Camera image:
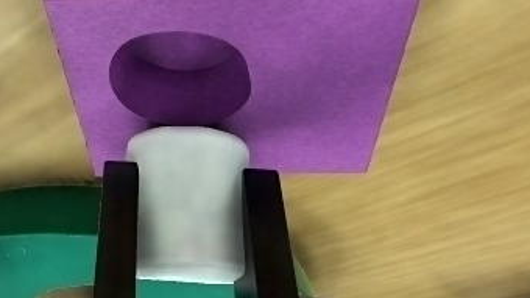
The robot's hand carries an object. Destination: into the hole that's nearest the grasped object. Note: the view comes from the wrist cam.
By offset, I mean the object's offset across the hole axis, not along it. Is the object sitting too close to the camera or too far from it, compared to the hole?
Too far

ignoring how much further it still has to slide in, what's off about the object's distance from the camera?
it's too far

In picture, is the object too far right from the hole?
Yes

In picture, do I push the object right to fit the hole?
No

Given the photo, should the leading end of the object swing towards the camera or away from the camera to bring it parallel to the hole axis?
Away

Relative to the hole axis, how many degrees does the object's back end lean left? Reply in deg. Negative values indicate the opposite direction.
1

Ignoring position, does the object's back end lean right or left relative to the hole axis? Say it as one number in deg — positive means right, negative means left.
-1
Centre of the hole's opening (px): [178, 82]
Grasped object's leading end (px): [187, 141]
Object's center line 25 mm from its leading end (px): [185, 257]
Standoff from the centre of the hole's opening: 4.2 mm
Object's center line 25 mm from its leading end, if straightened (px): [188, 247]
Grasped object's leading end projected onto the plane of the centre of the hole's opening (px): [187, 126]
